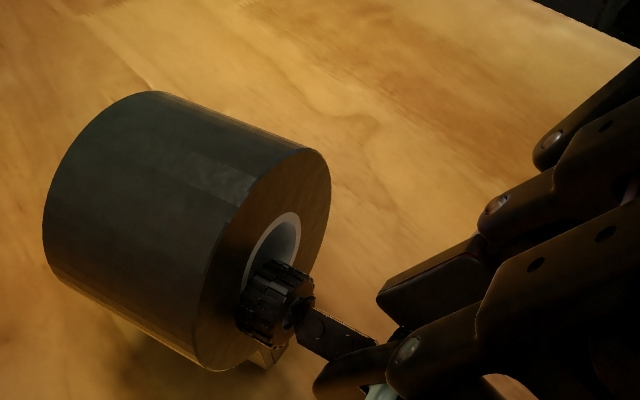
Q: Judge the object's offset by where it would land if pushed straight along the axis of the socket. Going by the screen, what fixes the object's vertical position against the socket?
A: Bring it higher

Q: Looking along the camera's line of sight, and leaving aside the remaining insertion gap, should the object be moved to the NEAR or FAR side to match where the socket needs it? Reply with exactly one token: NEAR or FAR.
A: FAR

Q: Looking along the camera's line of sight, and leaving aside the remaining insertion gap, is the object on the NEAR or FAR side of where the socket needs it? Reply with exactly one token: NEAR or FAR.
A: NEAR

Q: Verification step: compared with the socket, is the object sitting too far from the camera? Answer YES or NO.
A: NO

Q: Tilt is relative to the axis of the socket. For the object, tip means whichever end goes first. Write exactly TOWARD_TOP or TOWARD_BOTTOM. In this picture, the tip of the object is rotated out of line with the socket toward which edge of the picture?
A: TOWARD_TOP

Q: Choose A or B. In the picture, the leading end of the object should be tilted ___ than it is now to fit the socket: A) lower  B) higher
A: A

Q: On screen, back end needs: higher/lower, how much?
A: Higher, 2°
